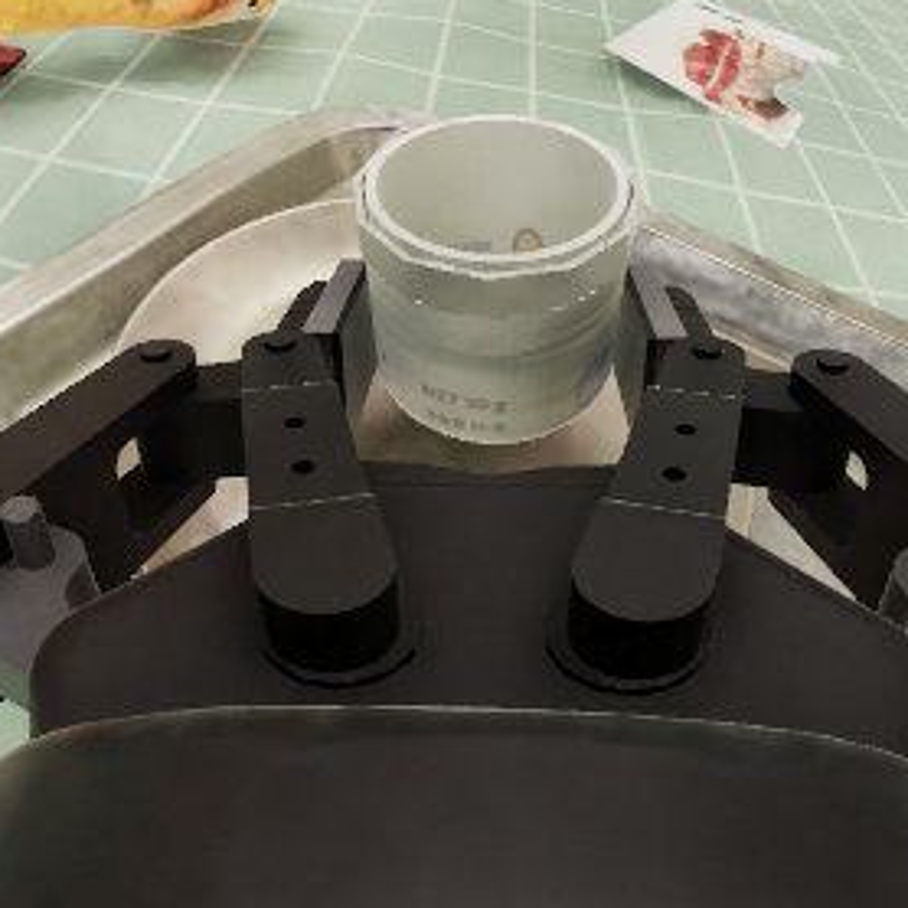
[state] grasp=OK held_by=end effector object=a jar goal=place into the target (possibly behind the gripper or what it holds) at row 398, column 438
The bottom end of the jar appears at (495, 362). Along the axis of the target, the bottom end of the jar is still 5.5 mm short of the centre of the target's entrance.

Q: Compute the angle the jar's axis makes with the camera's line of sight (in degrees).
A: 43°
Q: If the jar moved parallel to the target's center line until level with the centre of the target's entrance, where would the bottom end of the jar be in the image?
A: (490, 379)
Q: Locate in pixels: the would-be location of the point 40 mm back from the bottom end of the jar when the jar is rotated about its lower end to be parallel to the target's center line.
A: (535, 212)
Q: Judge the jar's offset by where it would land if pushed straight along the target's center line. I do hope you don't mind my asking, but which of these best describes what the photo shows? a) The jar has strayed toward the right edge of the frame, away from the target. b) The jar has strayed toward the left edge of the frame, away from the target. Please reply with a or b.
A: a
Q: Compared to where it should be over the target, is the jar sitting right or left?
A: right
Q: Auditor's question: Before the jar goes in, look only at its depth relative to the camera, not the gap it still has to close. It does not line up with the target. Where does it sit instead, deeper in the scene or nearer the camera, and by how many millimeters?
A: Deeper in the scene, 8.4 mm
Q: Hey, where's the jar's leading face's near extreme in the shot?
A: (477, 447)
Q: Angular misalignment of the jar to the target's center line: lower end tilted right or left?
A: Right
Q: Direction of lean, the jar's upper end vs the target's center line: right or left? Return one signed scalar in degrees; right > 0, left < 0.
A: -10
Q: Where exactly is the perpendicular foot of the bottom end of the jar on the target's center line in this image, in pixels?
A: (442, 381)
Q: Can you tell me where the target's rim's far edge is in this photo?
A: (489, 210)
